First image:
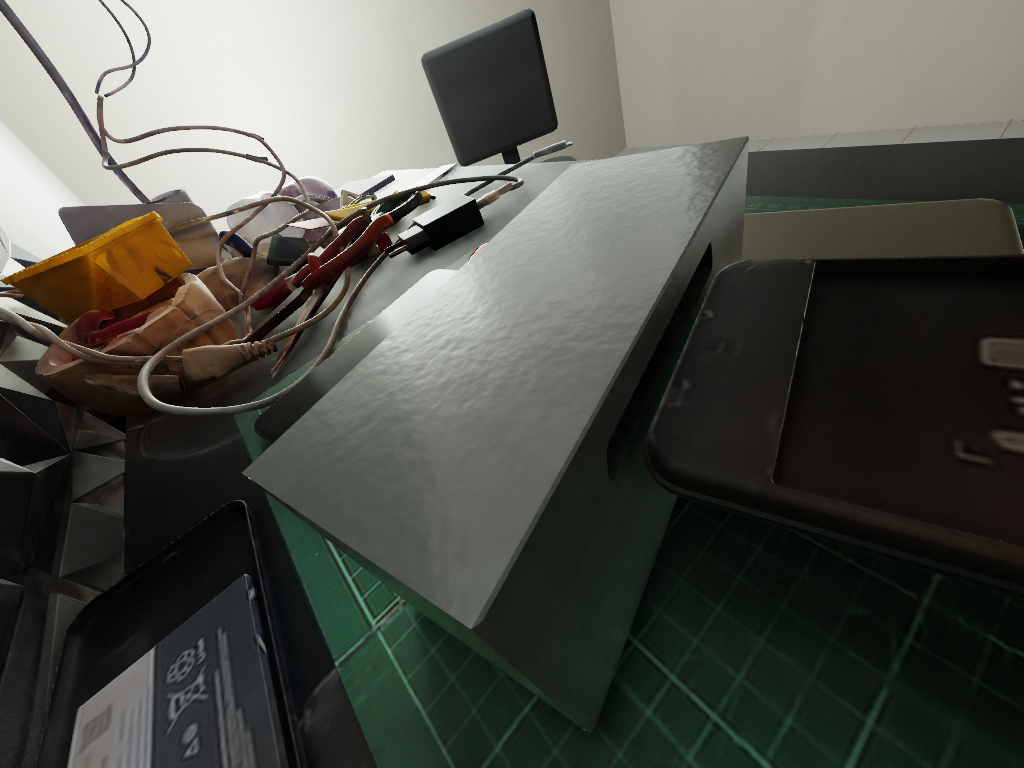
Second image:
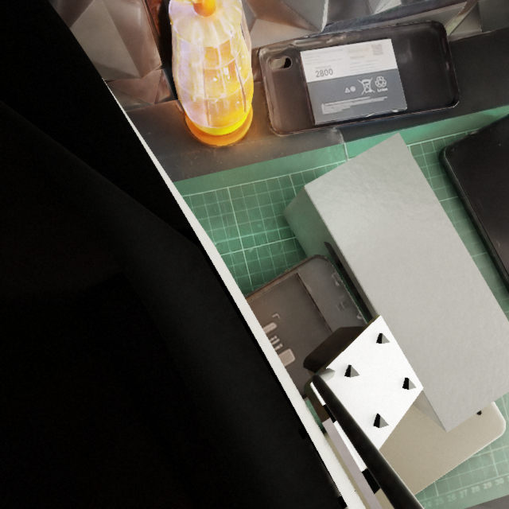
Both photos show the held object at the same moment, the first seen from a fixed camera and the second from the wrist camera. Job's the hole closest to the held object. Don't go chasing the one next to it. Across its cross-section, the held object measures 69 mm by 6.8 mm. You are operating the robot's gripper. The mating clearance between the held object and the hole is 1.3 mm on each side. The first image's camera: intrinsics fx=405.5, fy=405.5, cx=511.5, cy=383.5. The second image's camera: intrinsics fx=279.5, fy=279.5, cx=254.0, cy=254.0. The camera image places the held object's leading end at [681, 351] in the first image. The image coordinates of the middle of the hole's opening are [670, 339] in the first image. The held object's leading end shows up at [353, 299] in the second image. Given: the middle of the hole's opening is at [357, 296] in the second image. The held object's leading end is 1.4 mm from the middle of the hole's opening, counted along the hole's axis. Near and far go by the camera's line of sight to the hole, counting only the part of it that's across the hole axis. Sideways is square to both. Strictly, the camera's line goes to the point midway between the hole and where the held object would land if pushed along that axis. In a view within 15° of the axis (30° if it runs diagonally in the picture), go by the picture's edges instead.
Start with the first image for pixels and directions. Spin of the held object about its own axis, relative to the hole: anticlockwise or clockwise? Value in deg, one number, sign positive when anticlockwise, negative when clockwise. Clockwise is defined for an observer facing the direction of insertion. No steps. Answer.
1
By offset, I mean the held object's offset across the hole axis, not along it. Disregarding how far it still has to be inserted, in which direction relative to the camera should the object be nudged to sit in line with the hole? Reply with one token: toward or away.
toward
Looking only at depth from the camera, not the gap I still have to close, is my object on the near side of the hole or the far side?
It's on the far side.
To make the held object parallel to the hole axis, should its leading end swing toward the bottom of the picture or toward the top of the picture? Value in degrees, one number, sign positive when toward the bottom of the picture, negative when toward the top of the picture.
-1
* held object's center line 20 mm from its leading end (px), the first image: [787, 361]
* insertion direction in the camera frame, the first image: [-0.80, -0.17, 0.57]
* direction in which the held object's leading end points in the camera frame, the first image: [-0.81, -0.15, 0.57]
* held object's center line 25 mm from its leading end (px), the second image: [317, 321]
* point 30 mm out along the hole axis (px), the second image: [312, 323]
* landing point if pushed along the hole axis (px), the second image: [355, 298]
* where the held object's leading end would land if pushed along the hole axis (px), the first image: [674, 350]
